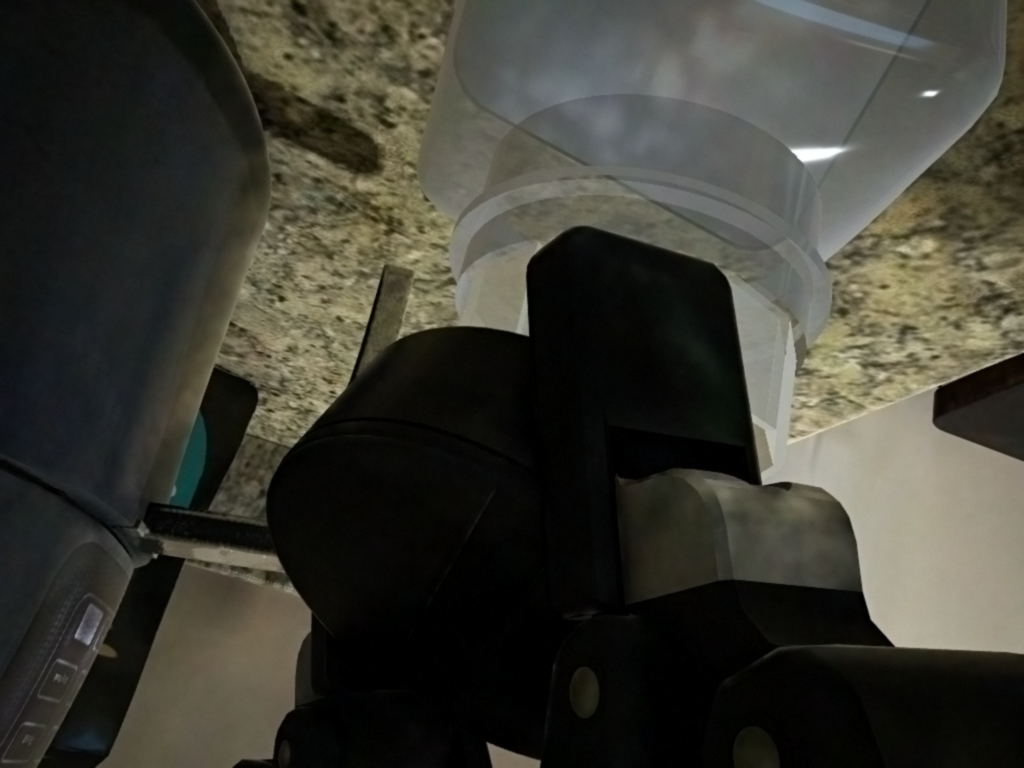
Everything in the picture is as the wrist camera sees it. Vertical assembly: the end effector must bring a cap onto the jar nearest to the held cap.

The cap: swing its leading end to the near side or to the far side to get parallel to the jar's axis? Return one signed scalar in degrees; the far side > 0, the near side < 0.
-20

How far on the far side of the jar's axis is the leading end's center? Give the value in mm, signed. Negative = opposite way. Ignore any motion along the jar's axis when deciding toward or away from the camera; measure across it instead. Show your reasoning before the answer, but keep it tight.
Leading end at [539, 496], jar at [606, 435]
Gap along the axis ≈ 12.4 mm
Pushed straight on, it lands at [558, 406]
Its miss has a component of 18.3 px to the near side
Scale that way ≈ 2.82 px/mm
Offset = 18.3 / 2.82 = 6.5 mm
Answer: -6.5

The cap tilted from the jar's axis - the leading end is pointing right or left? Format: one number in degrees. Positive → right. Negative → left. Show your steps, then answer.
Leading end at [539, 496]
20 mm back along its center line: [460, 621]
If it were straight, that would be at [503, 658]
The difference has a component of 47.7 px left
At about 8.79 px/mm, that's 47.7 / 8.79 = 5.4 mm
Its back end leans asin(5.4 / 20) = 16° that way, so its leading end points right
Answer: 16

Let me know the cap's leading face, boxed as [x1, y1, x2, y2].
[358, 321, 748, 640]

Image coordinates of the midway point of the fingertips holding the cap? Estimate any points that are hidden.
[490, 340]

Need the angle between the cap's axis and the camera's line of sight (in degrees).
55

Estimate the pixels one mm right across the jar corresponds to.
7.5

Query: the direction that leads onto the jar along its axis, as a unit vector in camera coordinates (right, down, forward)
[0.22, -0.90, 0.39]

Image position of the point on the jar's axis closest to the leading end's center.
[589, 522]
